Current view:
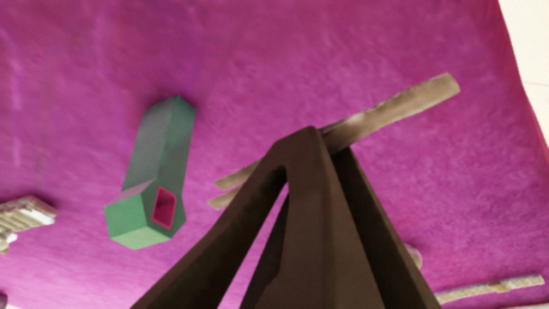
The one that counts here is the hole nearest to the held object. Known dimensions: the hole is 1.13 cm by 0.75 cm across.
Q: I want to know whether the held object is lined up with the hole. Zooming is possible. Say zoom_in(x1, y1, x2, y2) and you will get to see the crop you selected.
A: zoom_in(110, 130, 280, 300)
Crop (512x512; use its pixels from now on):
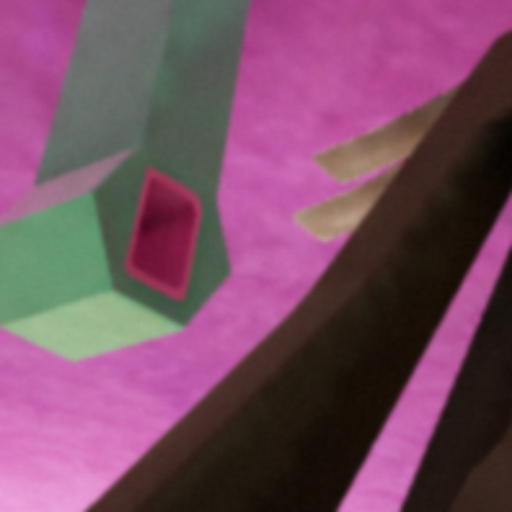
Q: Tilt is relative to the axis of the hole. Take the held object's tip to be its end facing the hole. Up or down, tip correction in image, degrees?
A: Up 6°
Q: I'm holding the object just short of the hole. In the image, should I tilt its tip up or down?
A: Up
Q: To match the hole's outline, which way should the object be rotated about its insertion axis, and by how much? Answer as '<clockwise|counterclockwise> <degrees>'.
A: counterclockwise 11
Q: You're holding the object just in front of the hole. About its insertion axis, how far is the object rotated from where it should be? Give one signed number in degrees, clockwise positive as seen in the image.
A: +11°
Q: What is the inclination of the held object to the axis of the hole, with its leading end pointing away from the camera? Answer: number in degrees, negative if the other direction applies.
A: 1
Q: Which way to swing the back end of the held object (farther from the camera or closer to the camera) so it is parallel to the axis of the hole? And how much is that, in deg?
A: 1 degree farther
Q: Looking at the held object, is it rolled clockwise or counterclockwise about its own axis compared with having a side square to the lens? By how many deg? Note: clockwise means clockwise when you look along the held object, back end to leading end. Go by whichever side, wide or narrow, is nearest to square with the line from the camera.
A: 36 degrees counterclockwise
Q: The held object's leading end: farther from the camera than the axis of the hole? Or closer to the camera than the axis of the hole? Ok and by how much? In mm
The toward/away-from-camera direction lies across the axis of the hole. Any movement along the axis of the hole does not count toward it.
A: 3.3 mm farther
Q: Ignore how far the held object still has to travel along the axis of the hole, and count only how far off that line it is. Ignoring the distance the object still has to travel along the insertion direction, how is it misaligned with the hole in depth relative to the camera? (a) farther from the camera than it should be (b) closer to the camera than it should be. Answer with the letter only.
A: a
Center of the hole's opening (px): (165, 233)
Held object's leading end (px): (315, 199)
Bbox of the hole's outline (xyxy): [130, 175, 198, 292]
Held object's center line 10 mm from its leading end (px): (382, 166)
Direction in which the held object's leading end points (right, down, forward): [-0.76, 0.39, 0.52]
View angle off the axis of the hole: 46 degrees
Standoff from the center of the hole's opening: 19.1 mm
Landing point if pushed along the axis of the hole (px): (189, 241)
